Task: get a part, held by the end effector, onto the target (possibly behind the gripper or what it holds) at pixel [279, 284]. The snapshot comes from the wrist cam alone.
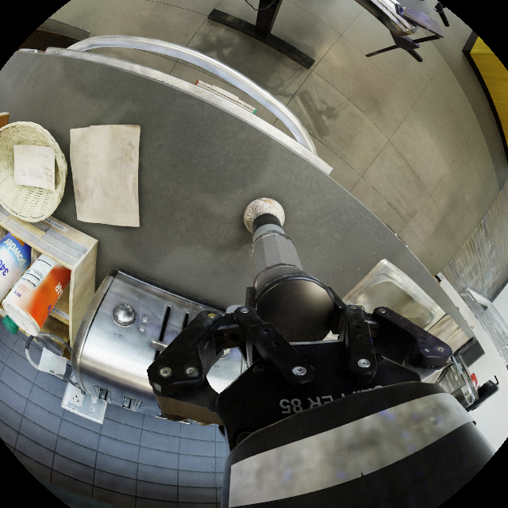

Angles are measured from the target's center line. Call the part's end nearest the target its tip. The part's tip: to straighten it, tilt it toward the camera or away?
Toward, by 26°.
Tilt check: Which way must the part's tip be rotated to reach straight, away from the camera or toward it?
The tip must be rotated 26° toward the camera.
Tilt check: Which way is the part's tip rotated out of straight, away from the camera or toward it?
The tip is rotated 26° away from the camera.
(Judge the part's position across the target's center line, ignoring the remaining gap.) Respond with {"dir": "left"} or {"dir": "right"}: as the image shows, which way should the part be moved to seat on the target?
{"dir": "left"}
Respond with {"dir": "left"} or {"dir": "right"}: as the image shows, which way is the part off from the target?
{"dir": "right"}
